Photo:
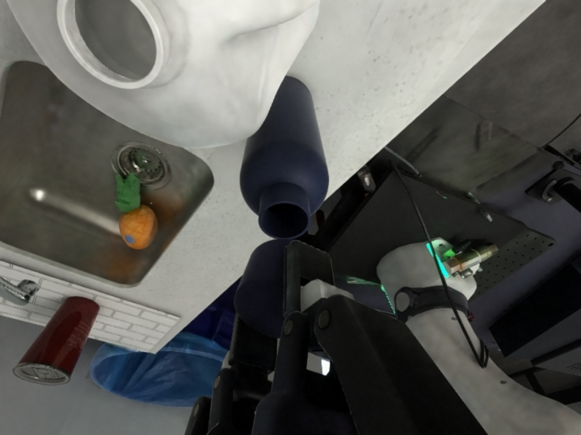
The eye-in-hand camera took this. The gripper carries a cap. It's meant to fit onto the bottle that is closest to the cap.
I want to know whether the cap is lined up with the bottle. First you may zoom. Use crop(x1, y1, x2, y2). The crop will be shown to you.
crop(180, 150, 390, 360)
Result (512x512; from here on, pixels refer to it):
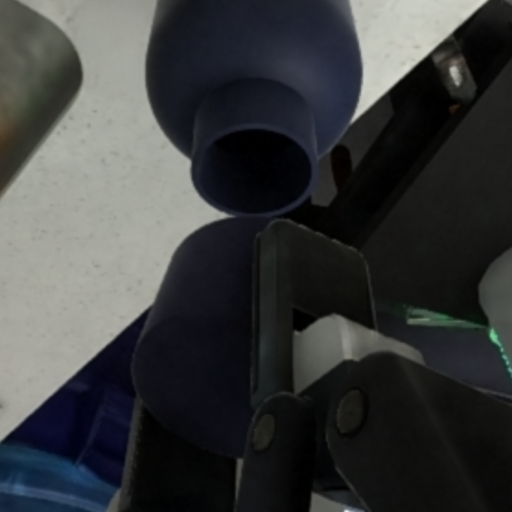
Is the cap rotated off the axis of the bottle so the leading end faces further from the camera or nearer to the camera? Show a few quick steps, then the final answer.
If it were straight, the cap would be seen about 51° from end-on
It's seen about 45° from end-on
Its back end leans 51 - 45 = 6° nearer to the camera, so its leading end points further from the camera
So: Further
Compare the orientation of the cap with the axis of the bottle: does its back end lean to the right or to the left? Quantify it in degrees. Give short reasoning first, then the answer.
Leading end at (264, 290)
20 mm back along its center line: (247, 362)
If it were straight, that would be at (265, 371)
The difference has a component of 17.9 px to the left
At about 5.14 px/mm, that's 17.9 / 5.14 = 3.5 mm
Its back end leans asin(3.5 / 20) = 10° that way, so its leading end points to the right
So: Left, 10 deg
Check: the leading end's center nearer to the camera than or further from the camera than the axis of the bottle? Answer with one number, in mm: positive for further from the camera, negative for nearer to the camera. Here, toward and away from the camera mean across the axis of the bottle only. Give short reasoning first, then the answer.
Leading end at (264, 290), bottle at (254, 173)
Gap along the axis ≈ 52.1 mm
Pushed straight on, it lands at (261, 137)
Its miss has a component of 35.8 px nearer to the camera
Scale that way ≈ 2.73 px/mm
Offset = 35.8 / 2.73 = 13.1 mm
So: -13.1
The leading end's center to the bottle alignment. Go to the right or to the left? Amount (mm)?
Left, 1.9 mm
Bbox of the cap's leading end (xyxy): [169, 213, 362, 356]
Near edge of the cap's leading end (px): (265, 213)
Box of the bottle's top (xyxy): [190, 123, 318, 218]
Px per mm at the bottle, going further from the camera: 2.6
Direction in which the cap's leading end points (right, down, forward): [0.15, -0.56, 0.82]
